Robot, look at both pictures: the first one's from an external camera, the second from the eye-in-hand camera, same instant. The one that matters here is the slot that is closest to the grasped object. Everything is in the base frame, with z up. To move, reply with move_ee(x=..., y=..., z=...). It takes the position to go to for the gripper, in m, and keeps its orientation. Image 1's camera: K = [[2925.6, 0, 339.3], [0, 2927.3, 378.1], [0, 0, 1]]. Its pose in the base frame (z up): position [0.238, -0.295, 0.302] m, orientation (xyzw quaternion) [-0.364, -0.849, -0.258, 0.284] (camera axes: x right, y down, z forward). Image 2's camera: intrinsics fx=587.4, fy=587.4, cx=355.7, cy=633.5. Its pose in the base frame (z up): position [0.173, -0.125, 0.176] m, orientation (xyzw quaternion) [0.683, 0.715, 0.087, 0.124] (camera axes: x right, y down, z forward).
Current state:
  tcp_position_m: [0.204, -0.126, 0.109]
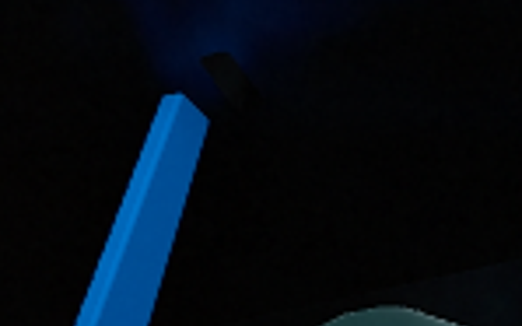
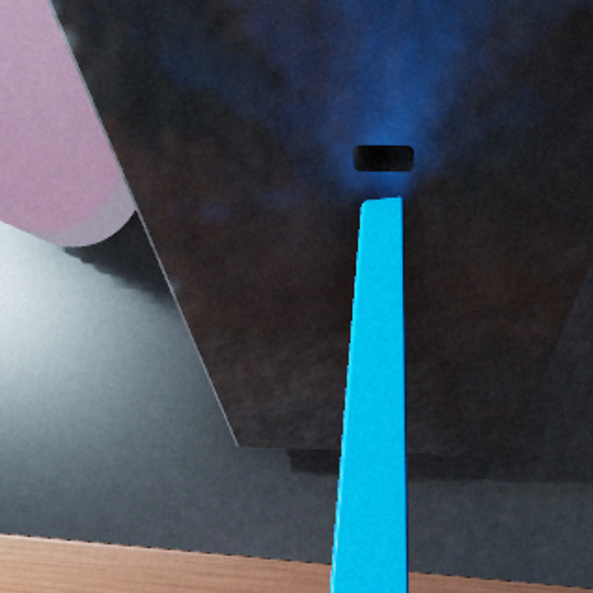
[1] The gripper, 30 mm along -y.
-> move_ee(x=0.204, y=-0.156, z=0.109)
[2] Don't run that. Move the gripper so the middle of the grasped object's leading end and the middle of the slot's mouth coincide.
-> move_ee(x=0.200, y=-0.126, z=0.113)
